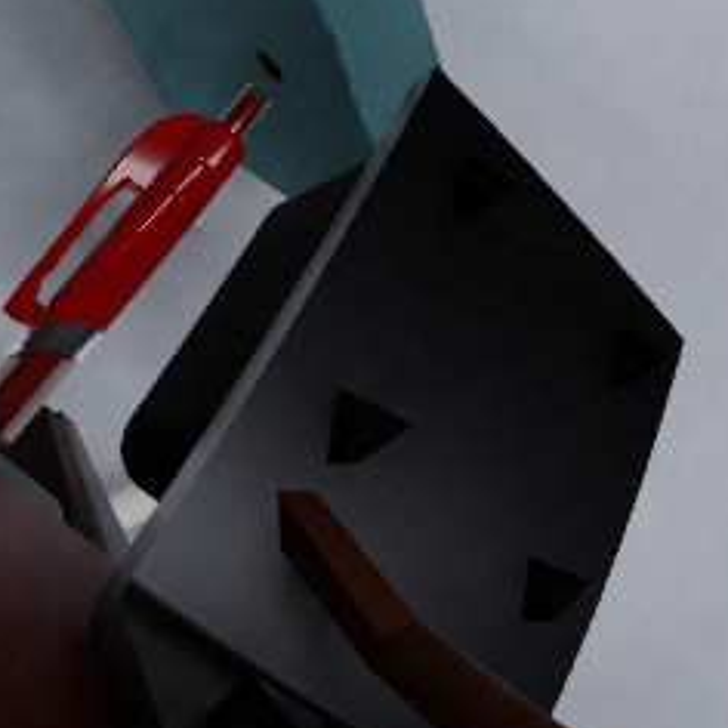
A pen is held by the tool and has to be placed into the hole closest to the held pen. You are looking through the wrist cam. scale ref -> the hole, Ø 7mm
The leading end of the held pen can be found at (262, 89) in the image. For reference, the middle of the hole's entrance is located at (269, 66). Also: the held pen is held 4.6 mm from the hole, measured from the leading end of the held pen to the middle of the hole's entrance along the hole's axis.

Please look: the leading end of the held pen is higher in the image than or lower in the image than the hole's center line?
Lower
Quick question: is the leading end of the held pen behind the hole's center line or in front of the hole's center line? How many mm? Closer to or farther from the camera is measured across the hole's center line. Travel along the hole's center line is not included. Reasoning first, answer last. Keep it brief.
Leading end at (262, 89), hole at (269, 66)
Gap along the axis ≈ 4.6 mm
Pushed straight in, it lands at (280, 75)
Its miss has a component of 3.3 px toward the viewer
Scale that way ≈ 1.81 px/mm
Offset = 3.3 / 1.81 = 1.8 mm
=> 1.8 mm in front
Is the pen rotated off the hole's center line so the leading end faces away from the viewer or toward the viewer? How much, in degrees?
7° away
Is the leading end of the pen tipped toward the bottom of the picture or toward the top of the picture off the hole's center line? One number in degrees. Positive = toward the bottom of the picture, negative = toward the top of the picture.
-12
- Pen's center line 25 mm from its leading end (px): (181, 190)
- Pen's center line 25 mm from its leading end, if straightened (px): (158, 171)
